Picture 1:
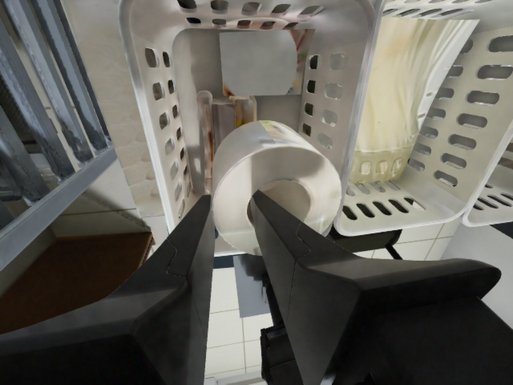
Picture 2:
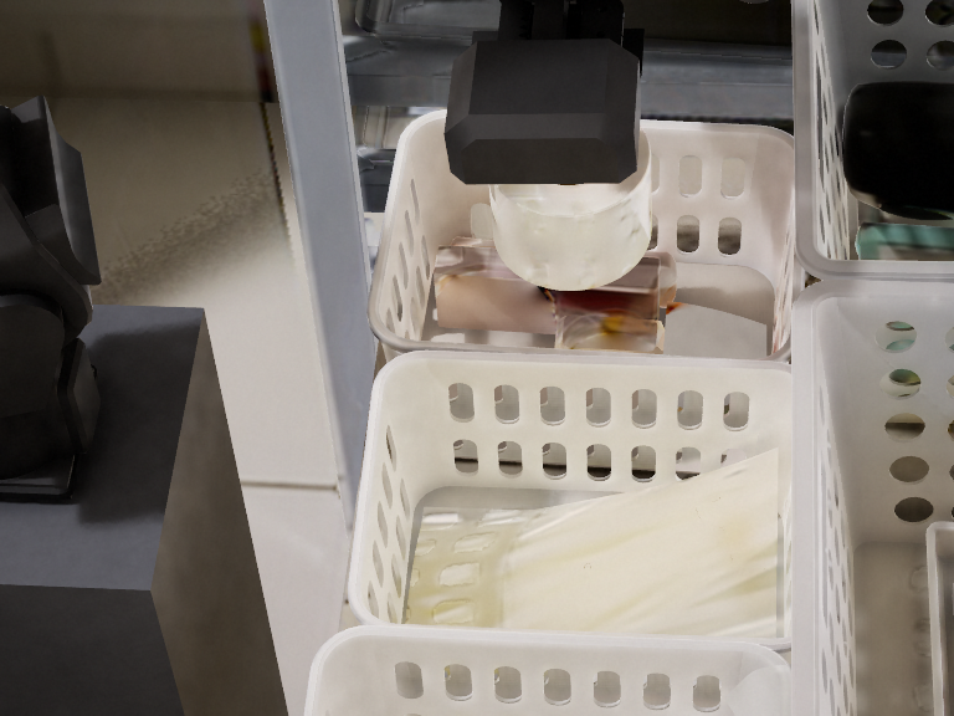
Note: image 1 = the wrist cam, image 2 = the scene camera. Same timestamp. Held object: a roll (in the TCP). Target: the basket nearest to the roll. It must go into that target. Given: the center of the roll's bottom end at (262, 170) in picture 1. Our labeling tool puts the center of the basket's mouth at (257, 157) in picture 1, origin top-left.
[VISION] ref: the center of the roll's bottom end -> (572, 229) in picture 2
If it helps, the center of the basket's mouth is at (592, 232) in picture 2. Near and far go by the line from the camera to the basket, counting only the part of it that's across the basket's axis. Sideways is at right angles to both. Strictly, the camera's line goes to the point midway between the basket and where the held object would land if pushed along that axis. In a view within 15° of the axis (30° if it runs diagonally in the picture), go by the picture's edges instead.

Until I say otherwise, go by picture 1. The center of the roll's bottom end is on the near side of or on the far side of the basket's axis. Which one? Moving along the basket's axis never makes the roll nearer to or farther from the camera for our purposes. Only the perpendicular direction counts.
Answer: Far side

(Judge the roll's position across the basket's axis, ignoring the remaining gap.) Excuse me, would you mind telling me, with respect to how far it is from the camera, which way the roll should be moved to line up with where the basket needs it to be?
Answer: Nearer the camera

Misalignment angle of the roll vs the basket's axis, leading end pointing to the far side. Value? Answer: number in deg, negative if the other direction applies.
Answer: -1
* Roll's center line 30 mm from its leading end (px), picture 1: (273, 195)
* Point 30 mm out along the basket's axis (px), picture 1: (266, 178)
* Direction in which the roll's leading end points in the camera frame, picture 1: [-0.17, -0.51, 0.84]
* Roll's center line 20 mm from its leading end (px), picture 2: (570, 194)
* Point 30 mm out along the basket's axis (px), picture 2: (591, 178)
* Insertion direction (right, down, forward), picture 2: [0.04, 0.62, 0.78]
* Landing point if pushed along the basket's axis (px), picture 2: (572, 236)
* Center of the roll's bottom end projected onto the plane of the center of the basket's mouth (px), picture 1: (260, 167)
